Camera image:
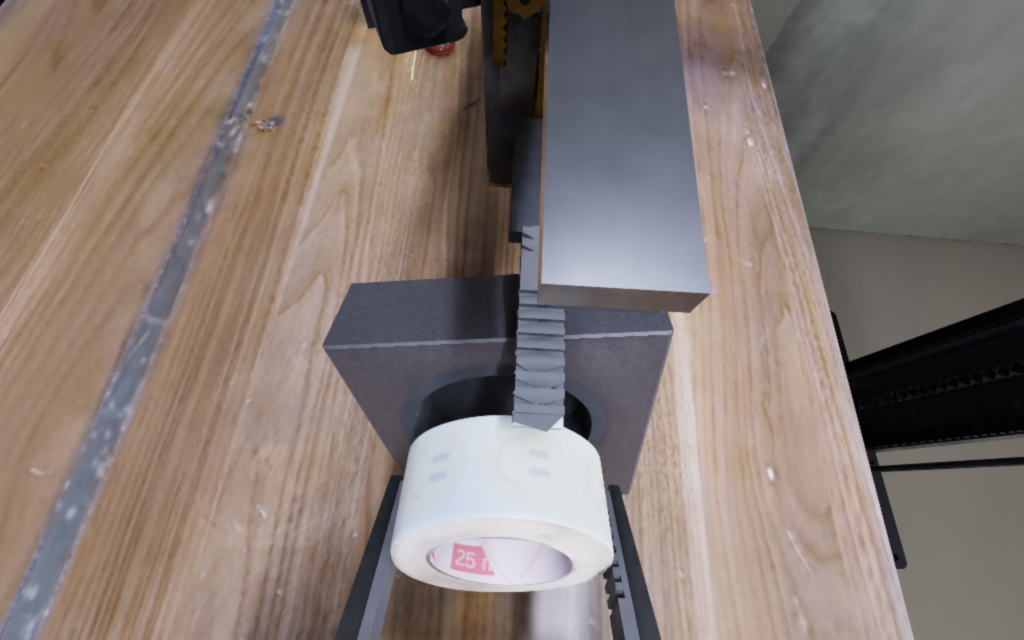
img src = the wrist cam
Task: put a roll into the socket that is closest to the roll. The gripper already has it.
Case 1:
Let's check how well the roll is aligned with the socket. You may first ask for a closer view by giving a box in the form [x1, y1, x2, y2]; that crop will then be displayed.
[340, 260, 670, 590]
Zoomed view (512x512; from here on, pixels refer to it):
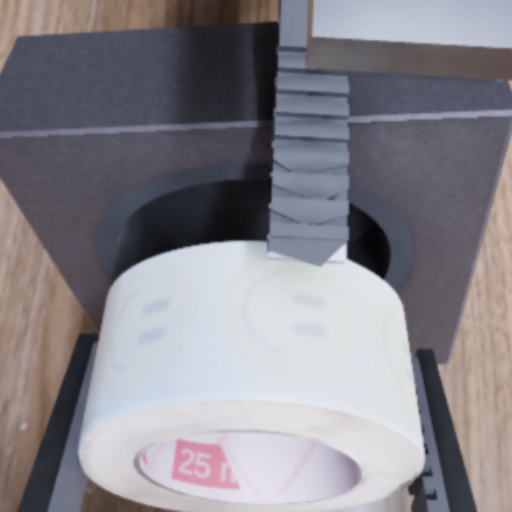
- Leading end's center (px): (252, 320)
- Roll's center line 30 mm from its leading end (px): (246, 471)
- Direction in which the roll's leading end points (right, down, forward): [0.02, -0.70, 0.71]
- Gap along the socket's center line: 16.3 mm
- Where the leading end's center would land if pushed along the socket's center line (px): (255, 256)
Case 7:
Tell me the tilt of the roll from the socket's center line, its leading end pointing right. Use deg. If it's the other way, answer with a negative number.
0
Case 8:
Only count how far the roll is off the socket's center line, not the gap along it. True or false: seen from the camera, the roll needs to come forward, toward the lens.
False
